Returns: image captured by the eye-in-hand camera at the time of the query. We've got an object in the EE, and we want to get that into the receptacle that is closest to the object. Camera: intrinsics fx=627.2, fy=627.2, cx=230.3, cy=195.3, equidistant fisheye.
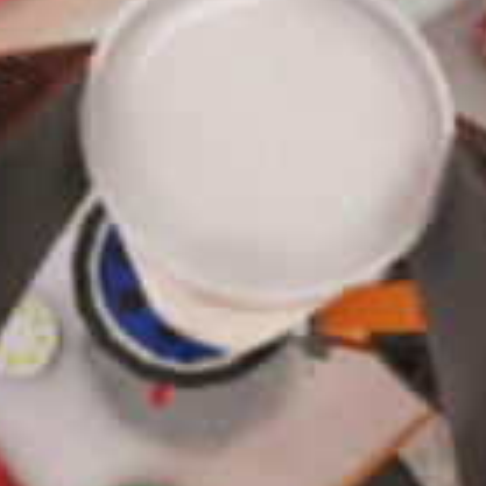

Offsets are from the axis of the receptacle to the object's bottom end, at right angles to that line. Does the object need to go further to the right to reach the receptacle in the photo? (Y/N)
N

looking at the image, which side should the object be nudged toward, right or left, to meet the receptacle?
left

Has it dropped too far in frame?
No
